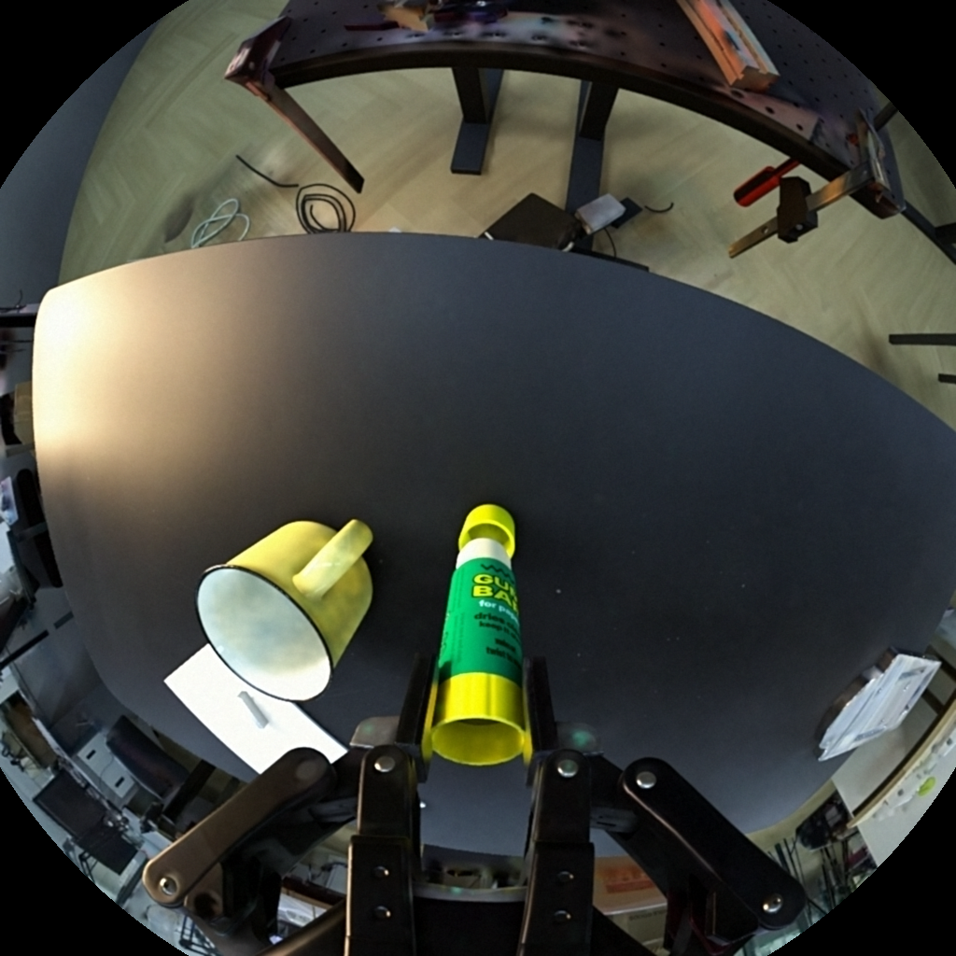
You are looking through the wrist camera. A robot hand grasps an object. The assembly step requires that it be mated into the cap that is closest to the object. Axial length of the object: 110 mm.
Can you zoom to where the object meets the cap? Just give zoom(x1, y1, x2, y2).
zoom(330, 500, 580, 750)
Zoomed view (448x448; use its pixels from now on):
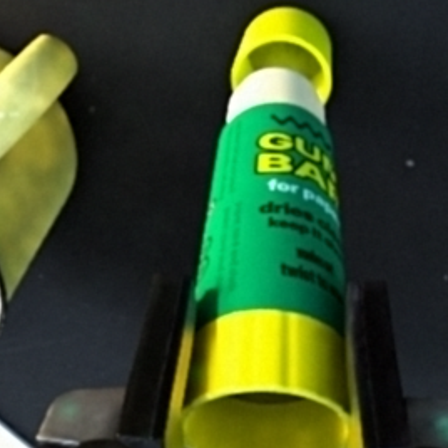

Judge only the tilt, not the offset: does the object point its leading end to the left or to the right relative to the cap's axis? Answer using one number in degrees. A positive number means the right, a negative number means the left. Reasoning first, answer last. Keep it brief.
Leading end at [276, 104]
50 mm back along its center line: [273, 214]
If it were straight, that would be at [258, 200]
The difference has a component of 17.0 px to the right
At about 4.39 px/mm, that's 17.0 / 4.39 = 3.9 mm
Its back end leans asin(3.9 / 50) = 4° that way, so its leading end points to the left
So: -4

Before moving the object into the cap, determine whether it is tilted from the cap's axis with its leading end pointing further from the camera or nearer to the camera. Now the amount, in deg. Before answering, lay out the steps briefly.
If it were straight, the object would be seen about 27° from end-on
It's seen about 31° from end-on
Its back end leans 31 - 27 = 4° further from the camera, so its leading end points nearer to the camera
So: 4° nearer

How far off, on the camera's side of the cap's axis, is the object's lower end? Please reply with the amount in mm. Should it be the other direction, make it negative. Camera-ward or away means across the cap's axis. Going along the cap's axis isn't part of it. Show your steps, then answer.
Leading end at [276, 104], cap at [281, 82]
Gap along the axis ≈ 12.5 mm
Pushed straight in, it lands at [280, 86]
Its miss has a component of 4.7 px further from the camera
Scale that way ≈ 2.94 px/mm
Offset = 4.7 / 2.94 = 1.6 mm
So: -1.6
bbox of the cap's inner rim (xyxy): [236, 39, 326, 121]
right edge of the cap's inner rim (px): [325, 90]
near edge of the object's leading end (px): [283, 67]
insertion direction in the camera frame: [0.10, -0.25, 0.96]
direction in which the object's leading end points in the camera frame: [0.03, -0.32, 0.95]
